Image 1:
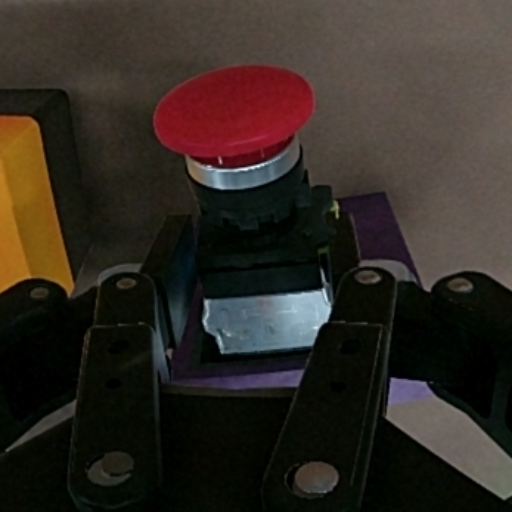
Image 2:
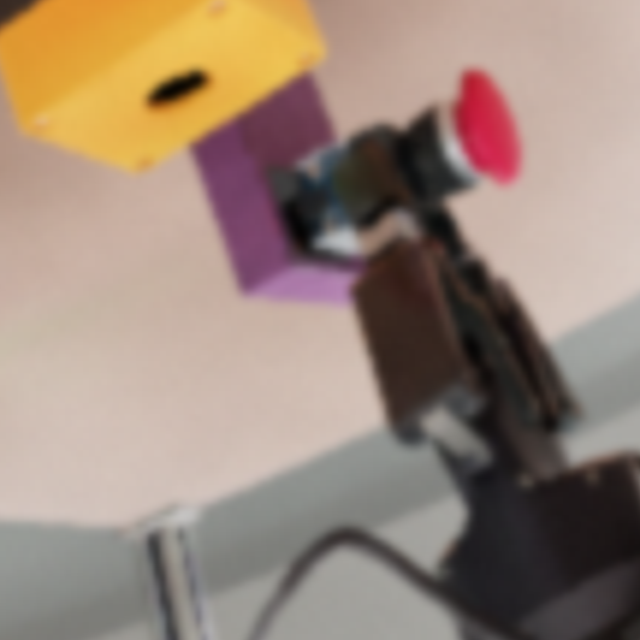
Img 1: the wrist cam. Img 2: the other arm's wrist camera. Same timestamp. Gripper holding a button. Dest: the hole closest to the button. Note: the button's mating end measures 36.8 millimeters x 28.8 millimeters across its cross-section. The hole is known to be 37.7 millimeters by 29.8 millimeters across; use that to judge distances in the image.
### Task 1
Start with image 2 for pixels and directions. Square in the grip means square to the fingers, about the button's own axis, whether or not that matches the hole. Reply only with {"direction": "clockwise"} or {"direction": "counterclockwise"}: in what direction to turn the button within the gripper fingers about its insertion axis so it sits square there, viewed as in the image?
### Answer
{"direction": "clockwise"}

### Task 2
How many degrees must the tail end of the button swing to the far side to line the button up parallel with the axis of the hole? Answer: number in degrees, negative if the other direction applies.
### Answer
2

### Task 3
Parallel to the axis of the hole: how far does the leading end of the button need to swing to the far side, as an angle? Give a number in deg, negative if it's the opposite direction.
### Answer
-2

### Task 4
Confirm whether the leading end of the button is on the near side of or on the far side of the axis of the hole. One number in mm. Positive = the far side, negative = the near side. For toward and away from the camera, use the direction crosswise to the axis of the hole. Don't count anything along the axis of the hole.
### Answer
4.2

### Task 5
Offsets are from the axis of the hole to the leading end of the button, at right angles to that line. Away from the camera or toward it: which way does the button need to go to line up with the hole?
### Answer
toward

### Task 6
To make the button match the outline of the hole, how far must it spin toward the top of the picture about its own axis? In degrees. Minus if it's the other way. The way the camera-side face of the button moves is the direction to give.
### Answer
-1

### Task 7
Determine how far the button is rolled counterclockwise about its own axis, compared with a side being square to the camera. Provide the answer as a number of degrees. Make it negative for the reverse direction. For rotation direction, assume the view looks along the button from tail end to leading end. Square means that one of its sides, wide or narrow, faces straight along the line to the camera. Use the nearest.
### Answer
-17

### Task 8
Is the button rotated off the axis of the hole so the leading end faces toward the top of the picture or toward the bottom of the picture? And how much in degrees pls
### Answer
6 degrees up

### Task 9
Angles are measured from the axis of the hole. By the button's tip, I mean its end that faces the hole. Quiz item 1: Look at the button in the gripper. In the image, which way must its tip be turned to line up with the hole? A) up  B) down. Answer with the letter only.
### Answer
B
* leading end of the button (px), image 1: (276, 320)
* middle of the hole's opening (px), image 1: (262, 325)
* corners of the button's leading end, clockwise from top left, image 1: (227, 292), (324, 282), (332, 349), (223, 359)
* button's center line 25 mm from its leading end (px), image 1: (264, 262)
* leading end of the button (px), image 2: (318, 213)
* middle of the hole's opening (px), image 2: (308, 214)
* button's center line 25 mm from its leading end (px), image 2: (374, 186)
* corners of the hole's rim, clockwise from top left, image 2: (268, 170), (318, 180), (346, 257), (297, 250)
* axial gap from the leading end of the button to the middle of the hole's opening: 1.7 mm
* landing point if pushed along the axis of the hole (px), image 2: (314, 215)
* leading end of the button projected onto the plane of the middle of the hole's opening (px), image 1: (277, 323)
